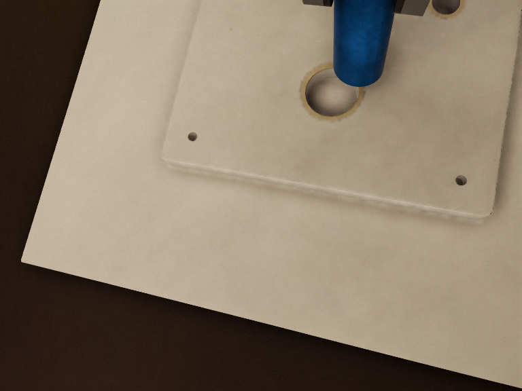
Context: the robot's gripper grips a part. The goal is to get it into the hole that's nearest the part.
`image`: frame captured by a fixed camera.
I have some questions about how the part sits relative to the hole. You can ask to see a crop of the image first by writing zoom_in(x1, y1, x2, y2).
zoom_in(260, 0, 460, 200)
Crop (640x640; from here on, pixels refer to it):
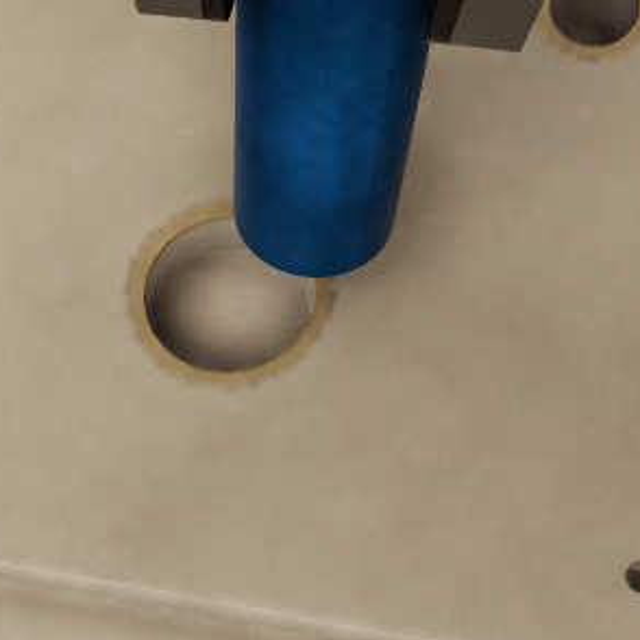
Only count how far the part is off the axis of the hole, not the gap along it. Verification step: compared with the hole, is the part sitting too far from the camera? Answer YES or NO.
YES
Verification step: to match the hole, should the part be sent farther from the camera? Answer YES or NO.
NO
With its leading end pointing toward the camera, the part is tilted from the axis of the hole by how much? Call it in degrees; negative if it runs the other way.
7.4
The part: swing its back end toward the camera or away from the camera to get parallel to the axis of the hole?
Toward
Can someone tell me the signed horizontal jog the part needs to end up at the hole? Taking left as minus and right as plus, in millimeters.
-8.0 mm
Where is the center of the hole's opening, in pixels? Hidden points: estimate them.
(229,292)
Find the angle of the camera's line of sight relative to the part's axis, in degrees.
35.0
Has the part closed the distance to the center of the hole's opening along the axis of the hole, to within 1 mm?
No
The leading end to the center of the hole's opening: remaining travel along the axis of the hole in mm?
8.8 mm
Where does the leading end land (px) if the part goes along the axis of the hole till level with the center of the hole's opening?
(308,254)
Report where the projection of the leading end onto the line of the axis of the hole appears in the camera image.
(229,254)
